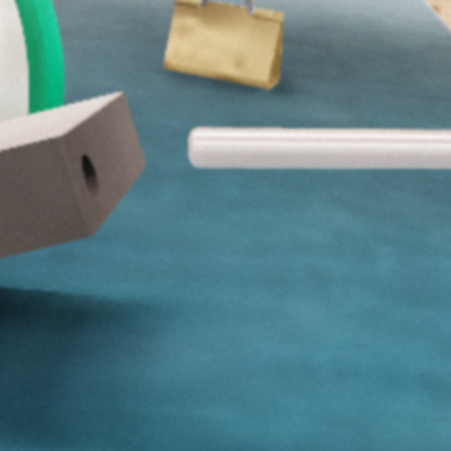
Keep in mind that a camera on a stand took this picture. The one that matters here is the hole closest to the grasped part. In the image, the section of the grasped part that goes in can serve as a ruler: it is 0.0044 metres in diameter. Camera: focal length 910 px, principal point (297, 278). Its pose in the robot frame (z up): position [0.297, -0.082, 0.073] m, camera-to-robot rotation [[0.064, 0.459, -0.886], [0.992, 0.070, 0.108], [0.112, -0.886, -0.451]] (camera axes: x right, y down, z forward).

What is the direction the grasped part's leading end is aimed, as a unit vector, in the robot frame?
[-0.15, -0.98, -0.13]

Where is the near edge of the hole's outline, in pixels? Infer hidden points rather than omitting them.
(84, 177)

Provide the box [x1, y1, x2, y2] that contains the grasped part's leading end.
[186, 127, 194, 167]

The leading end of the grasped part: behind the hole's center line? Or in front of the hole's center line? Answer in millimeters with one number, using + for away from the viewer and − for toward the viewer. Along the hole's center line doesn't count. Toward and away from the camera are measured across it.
-7.0

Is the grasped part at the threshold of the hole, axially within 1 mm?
No

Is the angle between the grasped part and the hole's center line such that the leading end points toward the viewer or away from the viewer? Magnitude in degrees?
Away, 3°

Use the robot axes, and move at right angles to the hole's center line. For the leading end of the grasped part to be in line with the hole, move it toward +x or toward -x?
-x

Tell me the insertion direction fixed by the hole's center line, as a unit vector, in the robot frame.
[-0.03, -0.94, -0.34]

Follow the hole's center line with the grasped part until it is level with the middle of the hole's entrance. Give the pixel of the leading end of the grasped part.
(73, 176)

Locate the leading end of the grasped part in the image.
(190, 147)

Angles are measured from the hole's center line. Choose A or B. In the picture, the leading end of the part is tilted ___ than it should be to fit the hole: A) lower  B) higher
B

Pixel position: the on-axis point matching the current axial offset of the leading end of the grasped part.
(200, 149)

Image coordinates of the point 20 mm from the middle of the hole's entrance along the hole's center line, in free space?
(252, 136)

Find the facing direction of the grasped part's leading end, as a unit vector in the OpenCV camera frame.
[-1.00, -0.02, 0.08]

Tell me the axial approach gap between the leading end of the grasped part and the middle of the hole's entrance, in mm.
13.7 mm

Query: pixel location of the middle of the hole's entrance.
(90, 176)
